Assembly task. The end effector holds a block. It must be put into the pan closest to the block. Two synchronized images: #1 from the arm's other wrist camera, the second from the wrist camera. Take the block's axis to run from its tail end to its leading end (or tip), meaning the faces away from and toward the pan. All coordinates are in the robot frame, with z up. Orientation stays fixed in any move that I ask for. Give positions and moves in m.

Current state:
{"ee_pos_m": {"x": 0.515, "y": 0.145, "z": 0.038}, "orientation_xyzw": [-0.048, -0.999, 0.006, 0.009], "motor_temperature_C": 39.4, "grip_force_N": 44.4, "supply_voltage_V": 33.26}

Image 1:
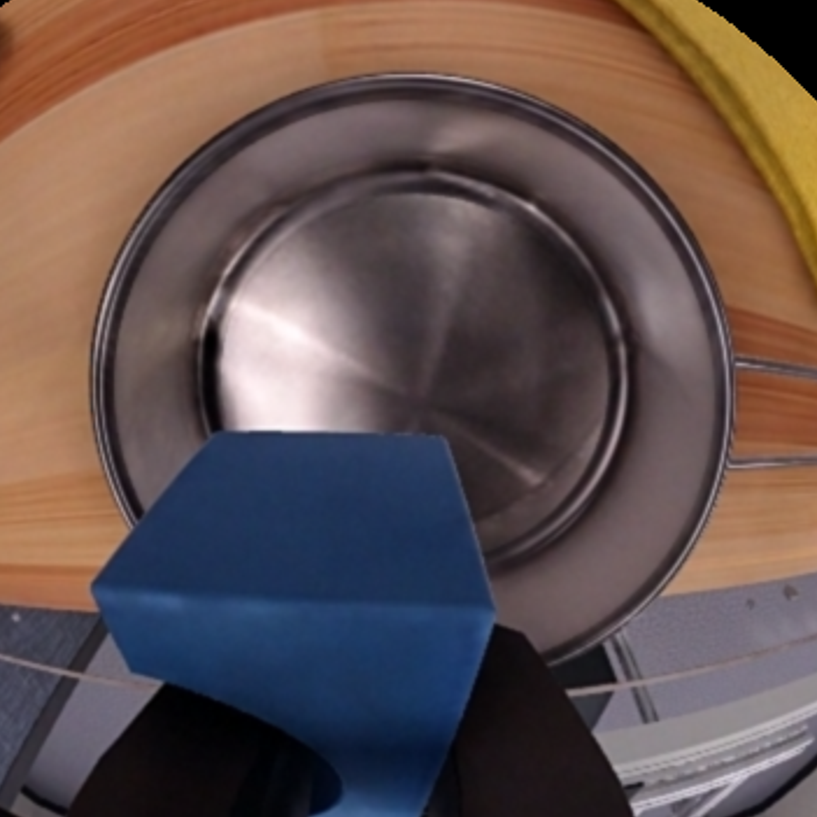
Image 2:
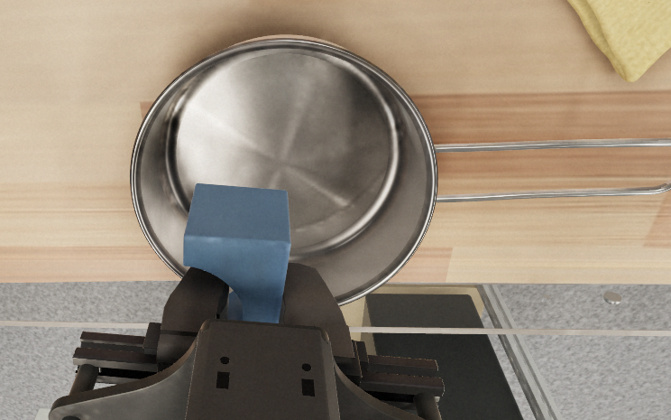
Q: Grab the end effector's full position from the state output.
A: {"x": 0.515, "y": 0.145, "z": 0.038}
